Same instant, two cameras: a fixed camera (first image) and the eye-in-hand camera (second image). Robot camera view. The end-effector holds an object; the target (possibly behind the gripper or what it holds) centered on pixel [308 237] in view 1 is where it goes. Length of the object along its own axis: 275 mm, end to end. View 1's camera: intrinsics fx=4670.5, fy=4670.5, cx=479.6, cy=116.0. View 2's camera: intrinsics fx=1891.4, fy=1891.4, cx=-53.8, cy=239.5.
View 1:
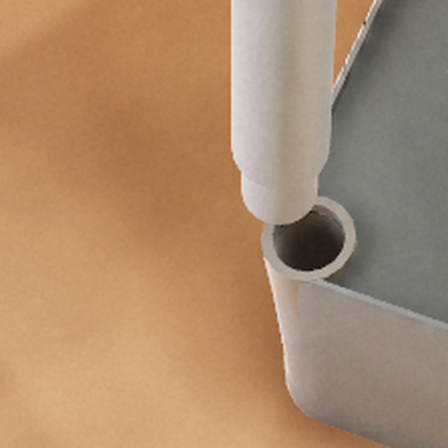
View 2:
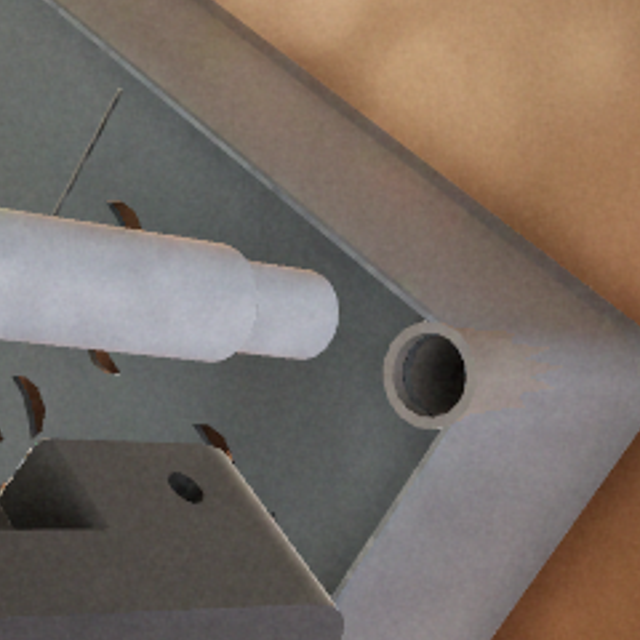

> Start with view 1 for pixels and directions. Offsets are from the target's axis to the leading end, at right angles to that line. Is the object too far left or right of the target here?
left

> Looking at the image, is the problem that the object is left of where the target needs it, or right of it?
It's left of it.

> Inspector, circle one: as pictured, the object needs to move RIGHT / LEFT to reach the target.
Right

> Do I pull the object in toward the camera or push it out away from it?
Push it out away from the camera, 8.7 mm.

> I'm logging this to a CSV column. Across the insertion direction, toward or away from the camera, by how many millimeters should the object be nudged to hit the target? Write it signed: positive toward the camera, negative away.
-8.7

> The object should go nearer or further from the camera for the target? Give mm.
Further, 8.7 mm.

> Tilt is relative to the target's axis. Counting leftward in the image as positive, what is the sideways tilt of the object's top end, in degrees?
-6°

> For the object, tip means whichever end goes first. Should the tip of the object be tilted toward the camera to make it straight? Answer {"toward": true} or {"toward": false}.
{"toward": true}

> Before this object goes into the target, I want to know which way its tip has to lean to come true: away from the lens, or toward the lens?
Toward the lens
